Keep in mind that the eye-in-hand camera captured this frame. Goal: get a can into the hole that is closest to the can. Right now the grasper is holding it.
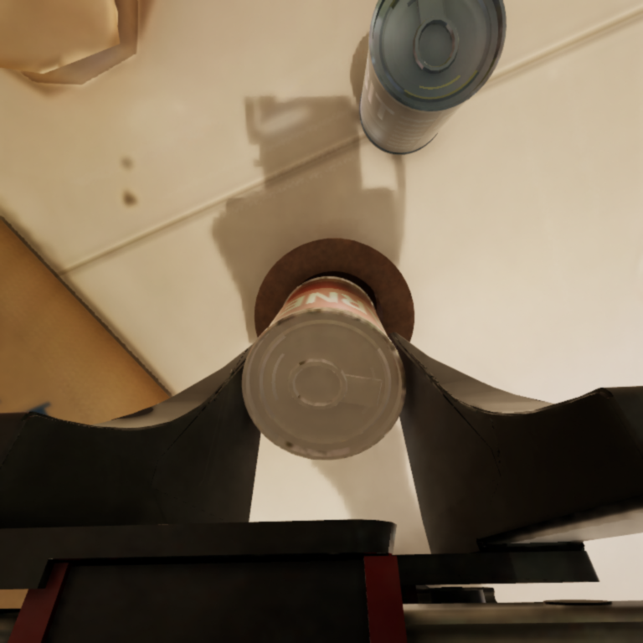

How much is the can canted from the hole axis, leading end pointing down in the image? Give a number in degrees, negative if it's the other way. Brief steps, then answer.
Leading end at (328, 325)
50 mm back along its center line: (326, 356)
If it were straight, that would be at (324, 355)
The difference has a component of 0.7 px down in the image
At about 2.31 px/mm, that's 0.7 / 2.31 = 0.3 mm
Its tail end leans asin(0.3 / 50) = 0° that way
=> 0
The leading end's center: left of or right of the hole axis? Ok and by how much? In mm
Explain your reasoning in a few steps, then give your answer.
Leading end at (328, 325), hole at (333, 320)
Gap along the axis ≈ 10.2 mm
Pushed straight in, it lands at (329, 320)
Its miss has a component of 4.5 px left
Scale that way ≈ 1.73 px/mm
Offset = 4.5 / 1.73 = 2.6 mm
=> left, 2.6 mm
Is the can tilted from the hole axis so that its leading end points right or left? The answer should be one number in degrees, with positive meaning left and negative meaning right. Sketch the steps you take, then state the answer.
Leading end at (328, 325)
50 mm back along its center line: (326, 356)
If it were straight, that would be at (324, 355)
The difference has a component of 1.5 px right
At about 2.45 px/mm, that's 1.5 / 2.45 = 0.6 mm
Its tail end leans asin(0.6 / 50) = 1° that way, so its leading end points left
=> 1
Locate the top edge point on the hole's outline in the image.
(333, 271)
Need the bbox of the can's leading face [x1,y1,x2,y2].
[280, 276, 377, 370]
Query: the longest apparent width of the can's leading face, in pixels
98 px
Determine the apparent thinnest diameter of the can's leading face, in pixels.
94 px
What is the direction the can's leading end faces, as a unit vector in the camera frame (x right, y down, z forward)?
[0.04, -0.25, 0.97]
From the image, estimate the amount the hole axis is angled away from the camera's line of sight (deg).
14°
